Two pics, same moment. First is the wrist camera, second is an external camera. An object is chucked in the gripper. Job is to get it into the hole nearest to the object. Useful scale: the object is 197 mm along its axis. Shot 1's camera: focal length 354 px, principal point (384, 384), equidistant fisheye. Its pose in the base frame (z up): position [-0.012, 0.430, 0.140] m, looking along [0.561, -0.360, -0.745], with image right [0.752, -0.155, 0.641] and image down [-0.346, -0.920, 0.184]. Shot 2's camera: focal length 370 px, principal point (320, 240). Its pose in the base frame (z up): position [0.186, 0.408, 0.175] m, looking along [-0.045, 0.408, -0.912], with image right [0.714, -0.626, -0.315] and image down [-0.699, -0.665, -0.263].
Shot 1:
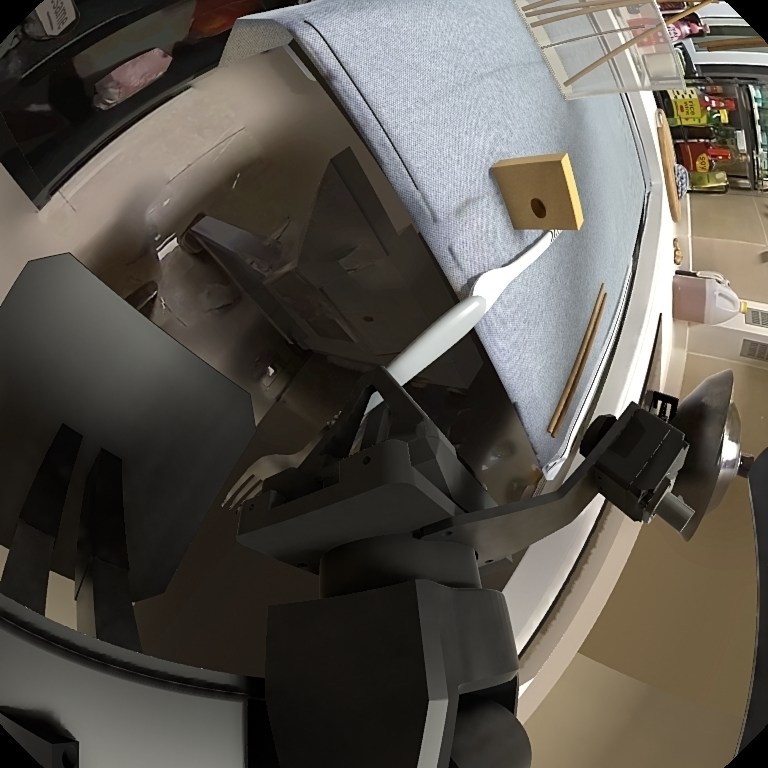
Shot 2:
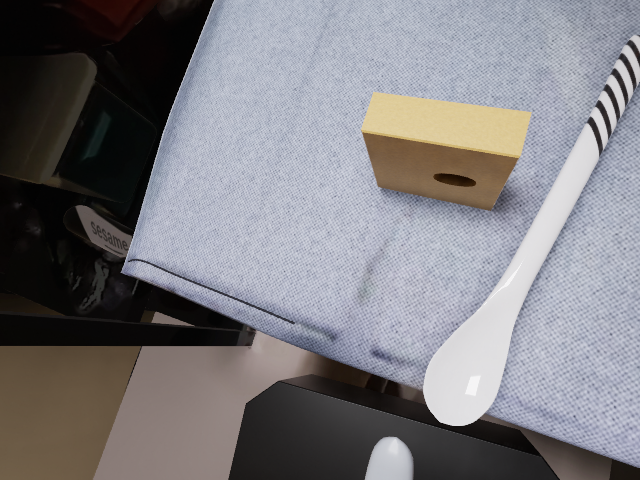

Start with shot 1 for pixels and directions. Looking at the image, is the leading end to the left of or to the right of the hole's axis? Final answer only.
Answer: Right

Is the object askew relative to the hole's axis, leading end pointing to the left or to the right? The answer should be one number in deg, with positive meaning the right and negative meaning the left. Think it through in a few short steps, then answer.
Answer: Leading end at (485, 298)
50 mm back along its center line: (416, 356)
If it were straight, that would be at (439, 365)
The difference has a component of 23.6 px to the left
At about 1.96 px/mm, that's 23.6 / 1.96 = 12.0 mm
Its back end leans asin(12.0 / 50) = 14° that way, so its leading end points to the right
Answer: 14

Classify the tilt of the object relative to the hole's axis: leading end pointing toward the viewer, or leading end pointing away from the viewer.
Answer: Toward

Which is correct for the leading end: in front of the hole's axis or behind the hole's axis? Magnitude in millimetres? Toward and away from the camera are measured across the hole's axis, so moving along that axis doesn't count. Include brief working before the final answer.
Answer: Shot 1: leading end at (485, 298), hole at (538, 208)
Shot 2: leading end at (396, 437), hole at (454, 180)
Let g be the gap along the axis, d the offset away from shot 1's camera, and s the offset to the right in shot 1
s ≈ 4.4 mm
In shot 1 it looks 58.0 mm out along the axis: 0.56 g + 0.83 d - 0.01 s = 58.0
In shot 2 it looks 91.2 mm out along the axis: 0.92 g + 0.26 d - 0.3 s = 91.2
Solving: g = 99.8 mm, d = 2.6 mm
Answer: 2.6 mm behind
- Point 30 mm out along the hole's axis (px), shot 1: (524, 228)
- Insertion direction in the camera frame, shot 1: [0.58, -0.75, 0.31]
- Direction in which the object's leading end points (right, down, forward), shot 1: [0.76, -0.65, -0.06]
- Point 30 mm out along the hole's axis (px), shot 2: (434, 249)
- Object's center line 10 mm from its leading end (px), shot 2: (392, 461)
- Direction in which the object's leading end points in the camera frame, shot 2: [0.10, -0.97, -0.21]
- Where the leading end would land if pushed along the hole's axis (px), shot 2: (466, 180)
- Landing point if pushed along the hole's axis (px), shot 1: (542, 214)

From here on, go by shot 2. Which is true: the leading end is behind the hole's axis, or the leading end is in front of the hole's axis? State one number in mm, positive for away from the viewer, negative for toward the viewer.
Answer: -1.6

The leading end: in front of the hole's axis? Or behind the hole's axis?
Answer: In front

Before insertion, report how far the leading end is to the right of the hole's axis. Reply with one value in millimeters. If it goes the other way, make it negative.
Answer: 4.7

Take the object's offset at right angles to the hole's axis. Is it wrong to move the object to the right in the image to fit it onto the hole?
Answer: Yes
